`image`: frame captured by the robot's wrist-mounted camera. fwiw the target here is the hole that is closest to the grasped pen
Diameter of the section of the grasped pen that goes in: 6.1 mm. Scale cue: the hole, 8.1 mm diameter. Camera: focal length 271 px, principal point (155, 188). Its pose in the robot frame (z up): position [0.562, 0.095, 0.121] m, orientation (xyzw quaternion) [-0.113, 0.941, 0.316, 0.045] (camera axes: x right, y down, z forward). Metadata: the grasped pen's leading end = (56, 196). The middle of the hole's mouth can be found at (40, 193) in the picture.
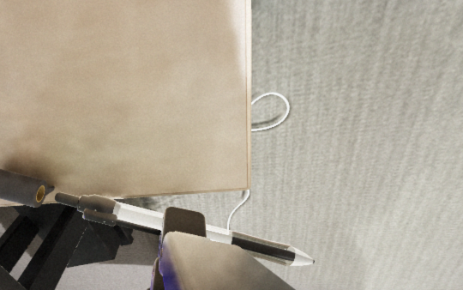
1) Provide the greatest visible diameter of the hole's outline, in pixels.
15 px
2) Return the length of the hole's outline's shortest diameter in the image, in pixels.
6 px
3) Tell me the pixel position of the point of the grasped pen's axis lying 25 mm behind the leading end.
(100, 207)
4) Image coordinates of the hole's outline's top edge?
(42, 186)
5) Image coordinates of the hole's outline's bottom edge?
(38, 201)
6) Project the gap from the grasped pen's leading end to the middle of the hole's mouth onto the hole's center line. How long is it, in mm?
7.5 mm
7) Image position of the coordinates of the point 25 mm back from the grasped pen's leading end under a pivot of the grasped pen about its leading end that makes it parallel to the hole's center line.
(100, 207)
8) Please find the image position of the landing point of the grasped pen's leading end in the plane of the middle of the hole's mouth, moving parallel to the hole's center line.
(42, 193)
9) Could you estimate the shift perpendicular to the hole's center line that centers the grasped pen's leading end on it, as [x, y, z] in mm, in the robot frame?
[0.0, -1.4, 2.3]
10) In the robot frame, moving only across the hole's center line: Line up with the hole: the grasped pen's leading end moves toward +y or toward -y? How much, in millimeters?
-y, 1.4 mm
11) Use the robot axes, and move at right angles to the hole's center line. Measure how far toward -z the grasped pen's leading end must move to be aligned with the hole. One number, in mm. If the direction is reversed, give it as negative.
-2.3
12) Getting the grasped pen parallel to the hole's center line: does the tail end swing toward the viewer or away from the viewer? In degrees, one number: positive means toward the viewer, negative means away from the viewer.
0
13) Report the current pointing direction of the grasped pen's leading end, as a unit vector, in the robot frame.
[1.00, 0.00, 0.00]
